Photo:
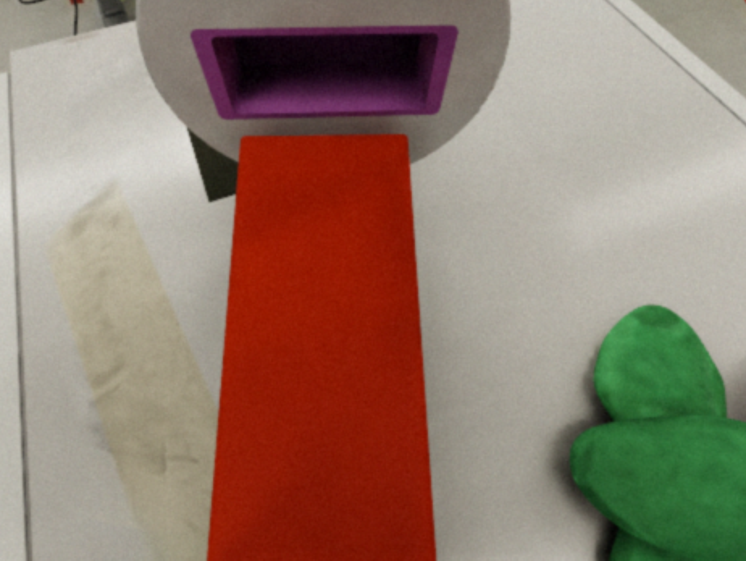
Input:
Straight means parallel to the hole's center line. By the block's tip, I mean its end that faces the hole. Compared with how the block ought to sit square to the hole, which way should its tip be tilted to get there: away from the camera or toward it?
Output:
Away from the camera

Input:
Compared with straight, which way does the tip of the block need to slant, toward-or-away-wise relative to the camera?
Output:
Away from the camera

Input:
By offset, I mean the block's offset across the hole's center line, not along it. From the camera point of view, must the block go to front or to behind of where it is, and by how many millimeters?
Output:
To front, 14.7 mm
